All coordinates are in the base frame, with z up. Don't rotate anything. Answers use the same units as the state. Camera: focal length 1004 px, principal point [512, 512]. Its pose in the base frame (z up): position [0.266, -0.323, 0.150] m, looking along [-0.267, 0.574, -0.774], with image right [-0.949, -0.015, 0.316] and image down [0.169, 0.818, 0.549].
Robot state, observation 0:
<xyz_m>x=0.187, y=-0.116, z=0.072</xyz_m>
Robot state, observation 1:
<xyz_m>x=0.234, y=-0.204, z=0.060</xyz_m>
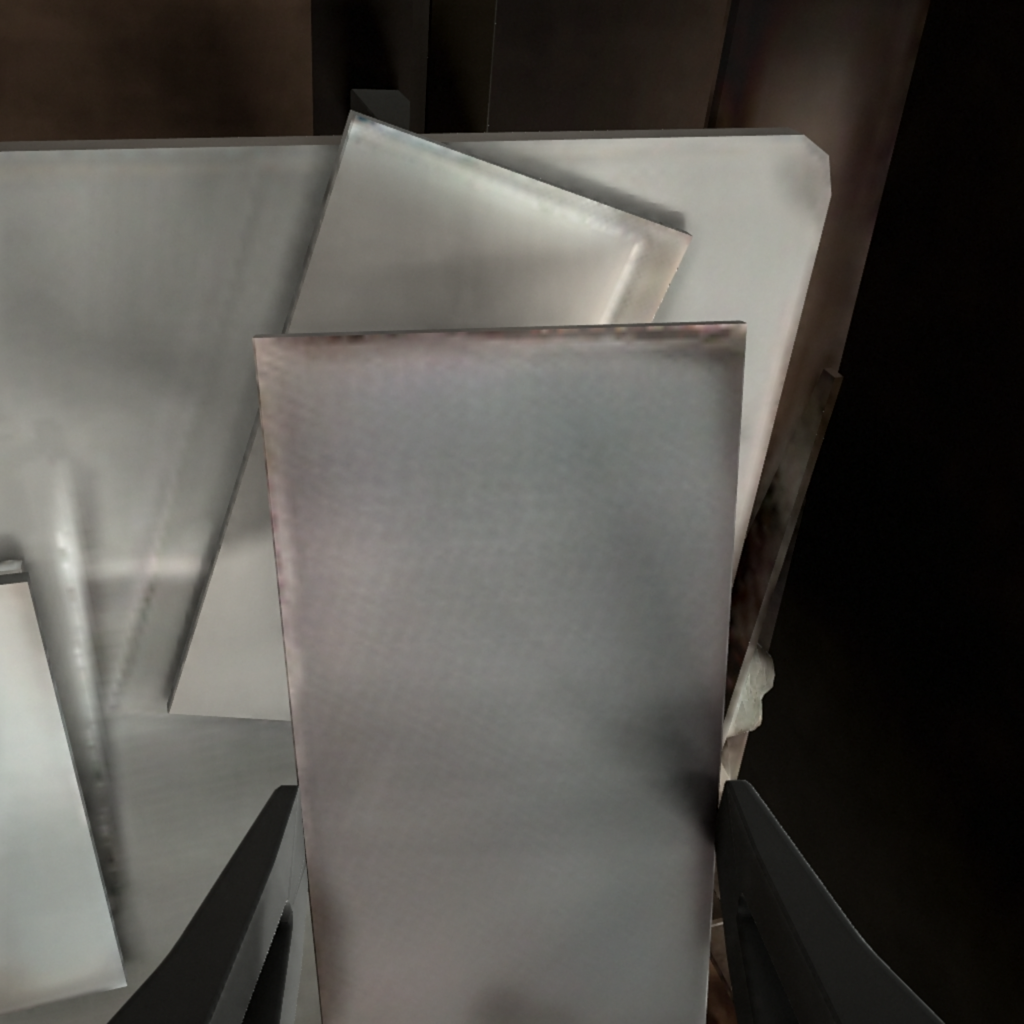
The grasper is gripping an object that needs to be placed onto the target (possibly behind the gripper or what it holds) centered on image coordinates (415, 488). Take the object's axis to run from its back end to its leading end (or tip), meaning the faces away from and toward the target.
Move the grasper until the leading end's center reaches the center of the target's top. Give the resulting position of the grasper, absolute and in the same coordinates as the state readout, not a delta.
x=0.235, y=-0.212, z=0.008

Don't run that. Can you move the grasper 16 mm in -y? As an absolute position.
x=0.234, y=-0.220, z=0.060

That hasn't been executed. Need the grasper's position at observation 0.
x=0.187, y=-0.116, z=0.072
